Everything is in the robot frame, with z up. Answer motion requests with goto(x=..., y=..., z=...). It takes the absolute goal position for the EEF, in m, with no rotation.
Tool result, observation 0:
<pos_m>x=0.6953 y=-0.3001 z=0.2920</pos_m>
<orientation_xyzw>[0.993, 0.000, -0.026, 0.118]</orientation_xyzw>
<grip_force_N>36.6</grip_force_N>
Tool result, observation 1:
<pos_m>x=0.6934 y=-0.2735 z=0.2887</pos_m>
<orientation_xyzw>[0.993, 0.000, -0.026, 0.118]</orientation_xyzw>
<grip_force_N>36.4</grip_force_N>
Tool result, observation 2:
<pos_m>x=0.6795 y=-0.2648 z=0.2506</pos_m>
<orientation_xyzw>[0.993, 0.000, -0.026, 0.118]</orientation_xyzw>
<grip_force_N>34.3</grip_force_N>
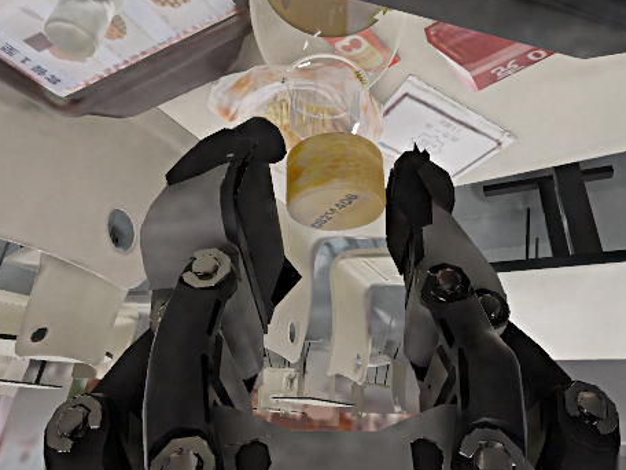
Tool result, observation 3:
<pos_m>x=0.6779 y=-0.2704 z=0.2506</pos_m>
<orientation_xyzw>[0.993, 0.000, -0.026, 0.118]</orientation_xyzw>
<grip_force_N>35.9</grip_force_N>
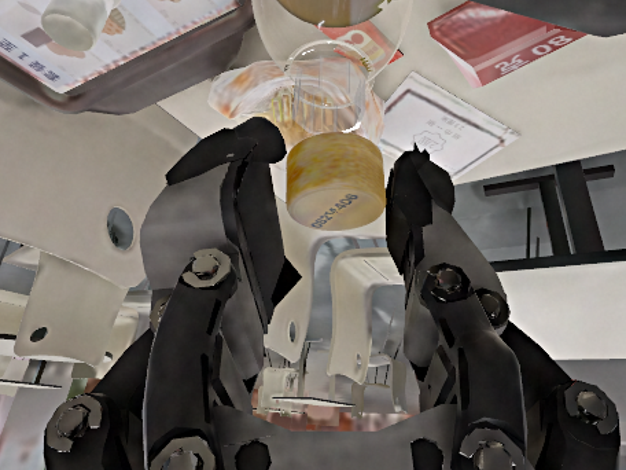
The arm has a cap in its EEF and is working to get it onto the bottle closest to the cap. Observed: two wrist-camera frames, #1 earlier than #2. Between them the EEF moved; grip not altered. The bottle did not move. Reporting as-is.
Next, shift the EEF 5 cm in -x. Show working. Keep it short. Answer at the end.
Now at x=0.6779 y=-0.2704 z=0.2506
Move by x=-0.0500 y=0.0000 z=0.0000
x: 0.6779 - 0.0500 = 0.6279
y: -0.2704 + 0.0000 = -0.2704
z: 0.2506 + 0.0000 = 0.2506
So: goto(x=0.6279, y=-0.2704, z=0.2506)
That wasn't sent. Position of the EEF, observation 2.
x=0.6795 y=-0.2648 z=0.2506
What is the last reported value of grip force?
35.9 N
